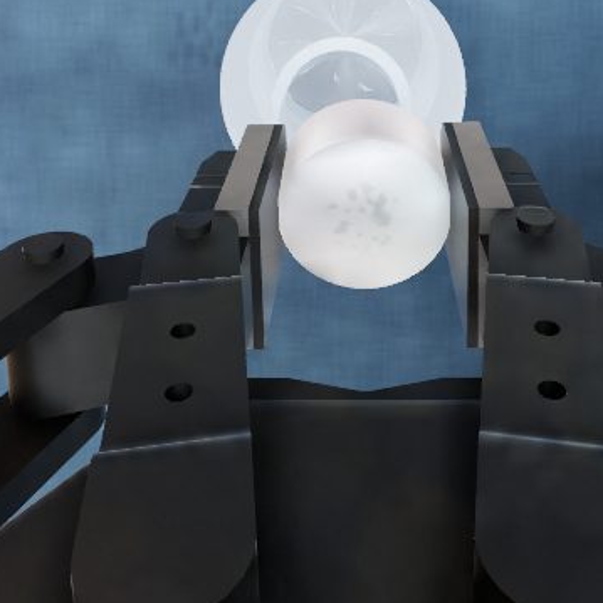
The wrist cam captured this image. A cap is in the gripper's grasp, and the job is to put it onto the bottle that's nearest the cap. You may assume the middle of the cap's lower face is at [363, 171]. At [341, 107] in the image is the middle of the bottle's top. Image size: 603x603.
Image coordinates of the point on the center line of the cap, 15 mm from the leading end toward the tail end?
[364, 217]
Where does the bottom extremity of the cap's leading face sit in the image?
[363, 241]
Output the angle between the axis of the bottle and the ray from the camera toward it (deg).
10.9 degrees
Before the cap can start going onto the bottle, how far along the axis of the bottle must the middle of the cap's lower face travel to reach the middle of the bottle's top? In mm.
Unclear from nearly end-on: roughly 19 to 39 mm. A look from the side would help.
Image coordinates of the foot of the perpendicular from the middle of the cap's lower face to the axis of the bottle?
[339, 134]
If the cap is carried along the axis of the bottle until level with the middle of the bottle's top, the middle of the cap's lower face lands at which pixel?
[361, 139]
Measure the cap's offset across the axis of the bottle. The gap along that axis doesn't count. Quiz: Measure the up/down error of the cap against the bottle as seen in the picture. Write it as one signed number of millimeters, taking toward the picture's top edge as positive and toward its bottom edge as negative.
-7.0 mm
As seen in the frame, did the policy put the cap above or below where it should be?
Below
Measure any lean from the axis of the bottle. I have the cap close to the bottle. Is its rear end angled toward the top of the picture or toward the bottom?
Bottom
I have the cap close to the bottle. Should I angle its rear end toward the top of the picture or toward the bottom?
Top
